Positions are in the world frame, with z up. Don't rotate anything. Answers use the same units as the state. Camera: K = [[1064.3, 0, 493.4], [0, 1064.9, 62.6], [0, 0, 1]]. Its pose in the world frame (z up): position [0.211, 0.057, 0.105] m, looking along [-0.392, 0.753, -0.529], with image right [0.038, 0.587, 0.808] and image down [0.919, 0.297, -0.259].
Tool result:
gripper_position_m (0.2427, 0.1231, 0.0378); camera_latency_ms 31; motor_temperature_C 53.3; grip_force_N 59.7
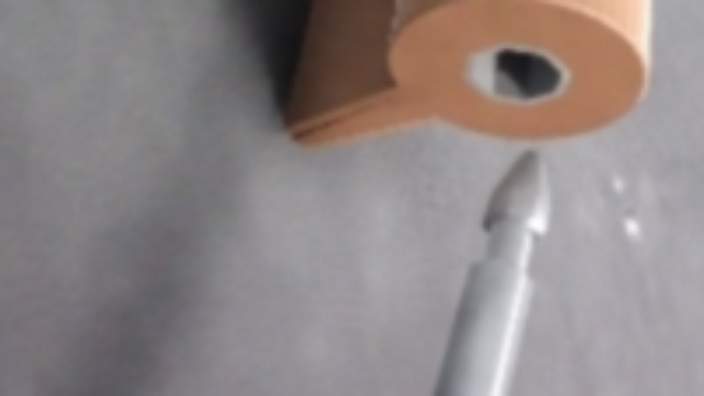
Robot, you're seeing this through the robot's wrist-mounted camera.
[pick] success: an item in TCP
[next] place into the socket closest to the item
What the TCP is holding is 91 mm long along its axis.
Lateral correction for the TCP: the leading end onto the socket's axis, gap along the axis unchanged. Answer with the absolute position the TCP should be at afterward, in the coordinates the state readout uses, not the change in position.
(0.2420, 0.1202, 0.0367)

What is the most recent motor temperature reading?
53.3 C
